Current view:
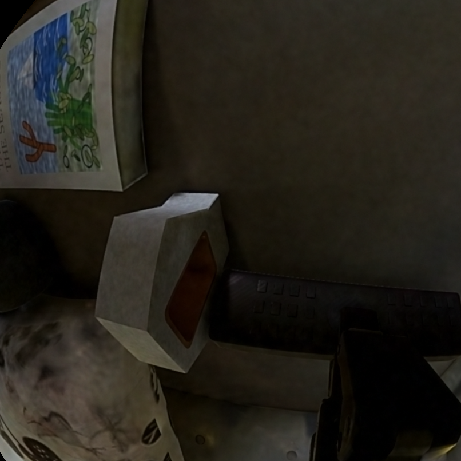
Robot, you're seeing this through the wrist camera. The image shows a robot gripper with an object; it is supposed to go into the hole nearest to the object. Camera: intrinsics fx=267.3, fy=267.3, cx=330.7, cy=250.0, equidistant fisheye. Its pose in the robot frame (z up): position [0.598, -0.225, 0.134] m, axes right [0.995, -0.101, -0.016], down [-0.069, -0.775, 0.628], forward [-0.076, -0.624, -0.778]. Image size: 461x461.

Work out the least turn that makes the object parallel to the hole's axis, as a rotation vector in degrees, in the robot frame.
[0, -1, 4]

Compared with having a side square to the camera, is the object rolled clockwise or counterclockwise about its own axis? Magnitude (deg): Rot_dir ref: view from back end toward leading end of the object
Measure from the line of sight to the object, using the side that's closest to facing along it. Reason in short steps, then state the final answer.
Across its leading end, its midline runs from [211, 341] to [226, 276]
Square to the camera, that would run from [214, 342] to [223, 273]
So it's rolled about 19° clockwise
Answer: 19° clockwise

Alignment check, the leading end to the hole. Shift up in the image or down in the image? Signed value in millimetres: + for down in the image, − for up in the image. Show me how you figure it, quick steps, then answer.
Leading end at [218, 307], hole at [195, 288]
Gap along the axis ≈ 2.1 mm
Pushed straight in, it lands at [215, 307]
Its miss has a component of 16.0 px down in the image
Scale that way ≈ 1.75 px/mm
Offset = 16.0 / 1.75 = 9.1 mm
Answer: -9.1

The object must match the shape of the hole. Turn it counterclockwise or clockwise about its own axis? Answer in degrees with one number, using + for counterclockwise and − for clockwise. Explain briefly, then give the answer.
Across its leading end, its midline runs from [211, 341] to [226, 276]
Matched to the hole, that would run from [209, 338] to [227, 280]
So it's rolled about 12° counterclockwise
Answer: -12

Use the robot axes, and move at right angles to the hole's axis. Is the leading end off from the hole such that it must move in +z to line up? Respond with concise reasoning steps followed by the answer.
Move down in the image ≈ -9.1 mm, along [-0.12, -0.60, 0.79]
Move away from the camera ≈ -33.4 mm, along [-0.15, -0.77, -0.62]
z: -9.1 × 0.79 + -33.4 × -0.62 = 13.5 mm
Answer: Yes

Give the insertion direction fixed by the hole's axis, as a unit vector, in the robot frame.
[-0.98, 0.19, 0.00]

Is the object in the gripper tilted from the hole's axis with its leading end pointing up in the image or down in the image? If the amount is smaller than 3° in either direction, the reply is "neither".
neither

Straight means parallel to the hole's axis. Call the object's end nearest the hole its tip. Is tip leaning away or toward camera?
toward

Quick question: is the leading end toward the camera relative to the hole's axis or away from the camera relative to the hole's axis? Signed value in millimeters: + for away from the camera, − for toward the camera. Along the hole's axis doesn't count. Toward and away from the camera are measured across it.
+33.4

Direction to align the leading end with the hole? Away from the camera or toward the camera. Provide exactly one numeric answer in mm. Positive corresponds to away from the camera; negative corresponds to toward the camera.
-33.4

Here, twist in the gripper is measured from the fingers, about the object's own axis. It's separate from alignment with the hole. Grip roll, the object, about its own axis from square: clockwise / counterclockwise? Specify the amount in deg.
29° counterclockwise

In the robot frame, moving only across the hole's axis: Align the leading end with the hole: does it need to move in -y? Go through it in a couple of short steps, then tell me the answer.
Move down in the image ≈ -9.1 mm, along [-0.12, -0.60, 0.79]
Move away from the camera ≈ -33.4 mm, along [-0.15, -0.77, -0.62]
y: -9.1 × -0.6 + -33.4 × -0.77 = 31.2 mm
Answer: No
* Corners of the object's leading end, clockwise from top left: [222, 267], [229, 284], [216, 346], [206, 336]
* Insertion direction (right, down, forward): [-1.00, -0.08, -0.05]
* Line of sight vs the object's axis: 74°
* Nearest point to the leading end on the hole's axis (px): [198, 288]
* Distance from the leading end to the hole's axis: 34.7 mm
